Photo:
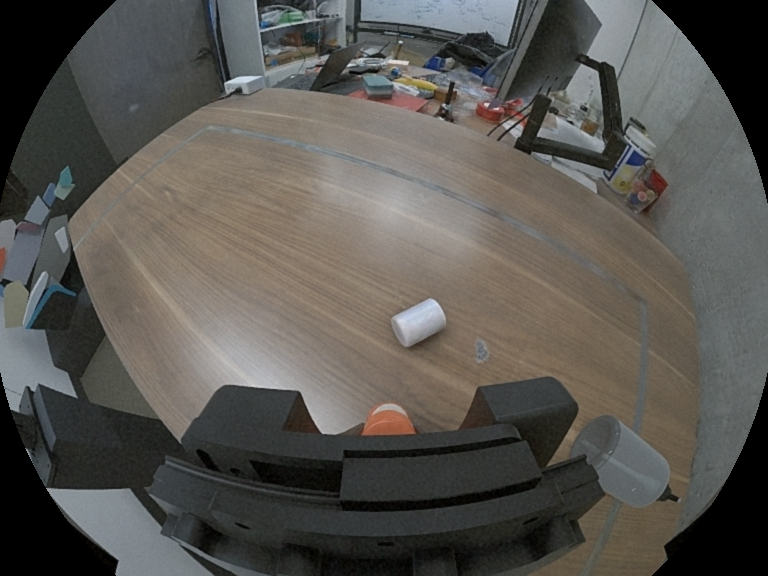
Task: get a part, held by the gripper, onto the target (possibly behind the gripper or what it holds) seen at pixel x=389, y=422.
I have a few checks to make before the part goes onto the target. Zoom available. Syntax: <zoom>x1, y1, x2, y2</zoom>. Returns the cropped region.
<zoom>330, 370, 430, 470</zoom>
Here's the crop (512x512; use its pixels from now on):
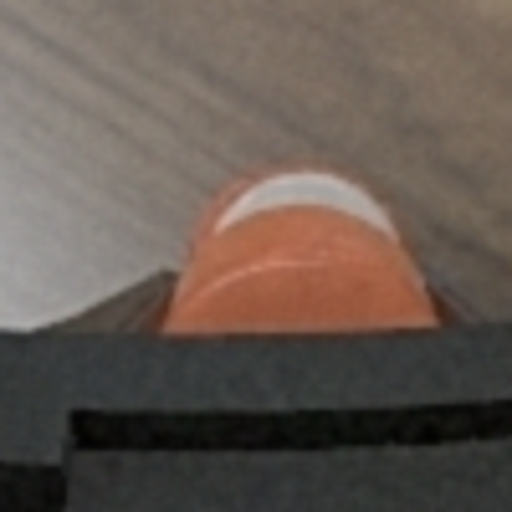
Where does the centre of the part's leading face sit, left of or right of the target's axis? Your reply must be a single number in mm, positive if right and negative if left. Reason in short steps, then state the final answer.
Leading end at (301, 325), target at (306, 267)
Gap along the axis ≈ 12.0 mm
Pushed straight on, it lands at (294, 323)
Its miss has a component of 12.2 px left
Scale that way ≈ 8.75 px/mm
Offset = 12.2 / 8.75 = 1.4 mm
Final answer: -1.4
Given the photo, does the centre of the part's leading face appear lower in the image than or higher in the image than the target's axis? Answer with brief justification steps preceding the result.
Leading end at (301, 325), target at (306, 267)
Gap along the axis ≈ 12.0 mm
Pushed straight on, it lands at (294, 323)
Its miss has a component of 56.6 px down in the image
Scale that way ≈ 8.39 px/mm
Offset = 56.6 / 8.39 = 6.7 mm
Final answer: Lower
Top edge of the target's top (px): (305, 171)
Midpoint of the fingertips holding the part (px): (291, 297)
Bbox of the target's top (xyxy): [207, 172, 404, 361]
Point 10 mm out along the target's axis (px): (312, 264)
